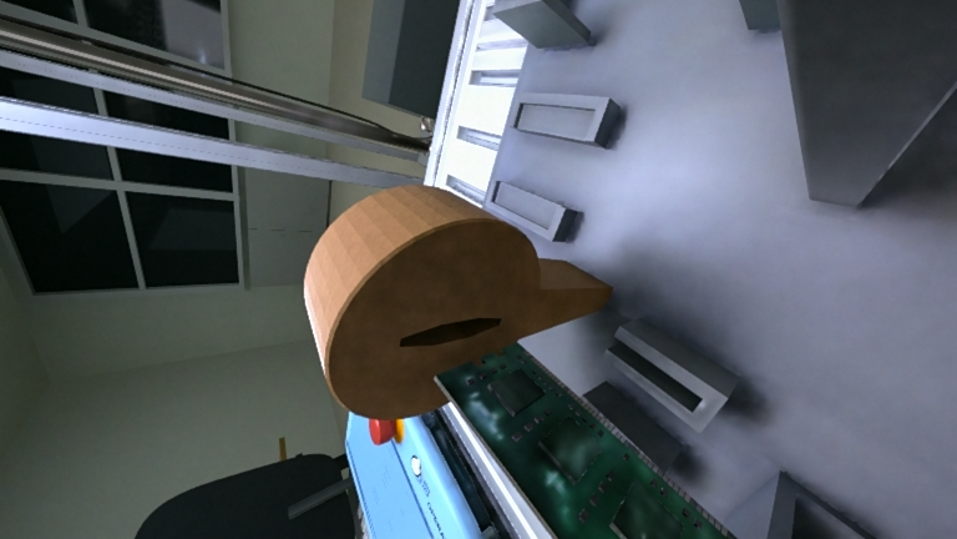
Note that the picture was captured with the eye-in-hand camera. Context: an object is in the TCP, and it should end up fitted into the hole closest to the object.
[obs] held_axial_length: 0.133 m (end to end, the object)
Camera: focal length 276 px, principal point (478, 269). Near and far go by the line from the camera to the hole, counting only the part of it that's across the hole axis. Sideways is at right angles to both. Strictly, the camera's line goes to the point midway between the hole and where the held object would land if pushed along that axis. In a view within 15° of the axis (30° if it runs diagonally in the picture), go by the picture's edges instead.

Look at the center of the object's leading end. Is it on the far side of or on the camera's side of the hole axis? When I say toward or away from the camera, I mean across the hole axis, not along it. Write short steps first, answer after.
Leading end at (481, 357), hole at (457, 331)
Gap along the axis ≈ 9.1 mm
Pushed straight in, it lands at (462, 335)
Its miss has a component of 7.2 px away from the camera
Scale that way ≈ 2.15 px/mm
Offset = 7.2 / 2.15 = 3.3 mm
Final answer: Far side
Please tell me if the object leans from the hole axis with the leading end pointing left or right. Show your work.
Leading end at (481, 357)
30 mm back along its center line: (581, 462)
If it were straight, that would be at (574, 468)
The difference has a component of 8.8 px right
At about 5.44 px/mm, that's 8.8 / 5.44 = 1.6 mm
Its tail end leans asin(1.6 / 30) = 3° that way, so its leading end points left
Final answer: Left
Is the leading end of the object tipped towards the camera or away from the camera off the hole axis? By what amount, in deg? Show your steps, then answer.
If it were straight, the object would be seen about 60° from end-on
It's seen about 65° from end-on
Its tail end leans 65 - 60 = 5° away from the camera, so its leading end points towards the camera
Final answer: 5° towards
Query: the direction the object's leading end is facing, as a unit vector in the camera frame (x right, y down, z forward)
[-0.63, -0.48, 0.61]
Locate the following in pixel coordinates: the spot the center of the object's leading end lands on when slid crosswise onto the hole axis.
(475, 353)
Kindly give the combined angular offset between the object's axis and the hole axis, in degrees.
5
